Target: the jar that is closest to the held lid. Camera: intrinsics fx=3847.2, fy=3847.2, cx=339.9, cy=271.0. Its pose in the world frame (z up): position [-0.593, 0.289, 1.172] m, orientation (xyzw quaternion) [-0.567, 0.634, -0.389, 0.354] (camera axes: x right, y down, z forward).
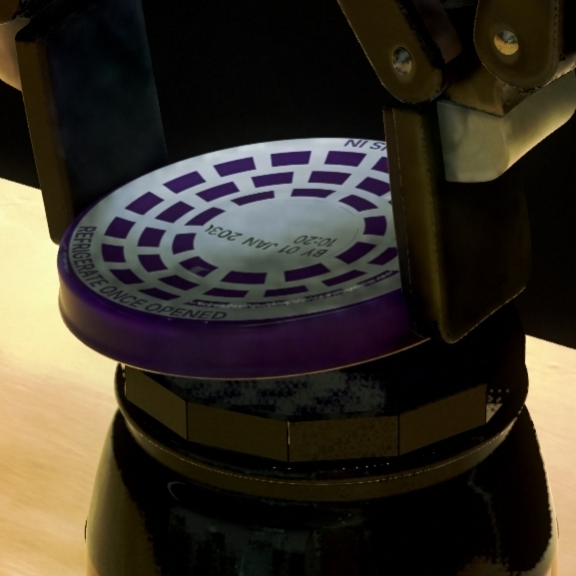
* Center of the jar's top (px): (320, 323)
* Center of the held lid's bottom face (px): (284, 277)
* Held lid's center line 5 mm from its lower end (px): (280, 246)
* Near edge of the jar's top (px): (323, 422)
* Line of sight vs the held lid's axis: 65 degrees
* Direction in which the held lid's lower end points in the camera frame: [0.11, 0.90, 0.42]
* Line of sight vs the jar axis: 63 degrees
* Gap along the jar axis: 4.6 mm
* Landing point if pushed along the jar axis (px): (284, 305)
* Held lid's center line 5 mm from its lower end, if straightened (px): (283, 247)
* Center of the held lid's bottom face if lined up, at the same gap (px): (320, 295)
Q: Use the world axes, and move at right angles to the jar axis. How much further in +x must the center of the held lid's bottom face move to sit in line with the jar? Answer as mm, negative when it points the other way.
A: -6.5
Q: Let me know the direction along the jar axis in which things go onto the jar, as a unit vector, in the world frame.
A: [0.00, 0.00, -1.00]
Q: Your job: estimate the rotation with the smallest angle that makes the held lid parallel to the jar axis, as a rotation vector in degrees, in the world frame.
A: [6, -2, 0]
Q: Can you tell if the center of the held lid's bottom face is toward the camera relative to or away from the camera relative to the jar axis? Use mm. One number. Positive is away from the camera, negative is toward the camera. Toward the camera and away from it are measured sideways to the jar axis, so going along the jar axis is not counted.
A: 6.1
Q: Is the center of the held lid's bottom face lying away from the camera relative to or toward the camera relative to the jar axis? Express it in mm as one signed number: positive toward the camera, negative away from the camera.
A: -6.1
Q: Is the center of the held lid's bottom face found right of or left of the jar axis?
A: Left
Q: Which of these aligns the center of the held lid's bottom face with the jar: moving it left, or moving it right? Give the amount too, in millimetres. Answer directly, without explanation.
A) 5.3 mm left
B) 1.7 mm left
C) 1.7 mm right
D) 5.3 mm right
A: D
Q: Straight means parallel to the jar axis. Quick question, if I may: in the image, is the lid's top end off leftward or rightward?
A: It is off 6° leftward.
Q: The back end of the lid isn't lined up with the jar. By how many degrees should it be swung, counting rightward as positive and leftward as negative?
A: +6°
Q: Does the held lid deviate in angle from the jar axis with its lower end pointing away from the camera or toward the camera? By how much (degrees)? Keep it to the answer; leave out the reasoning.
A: Toward, 2 degrees
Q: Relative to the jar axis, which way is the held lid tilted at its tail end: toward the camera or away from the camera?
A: Away
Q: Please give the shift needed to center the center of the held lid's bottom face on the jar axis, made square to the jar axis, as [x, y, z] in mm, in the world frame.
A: [-6.5, -4.8, 0.0]
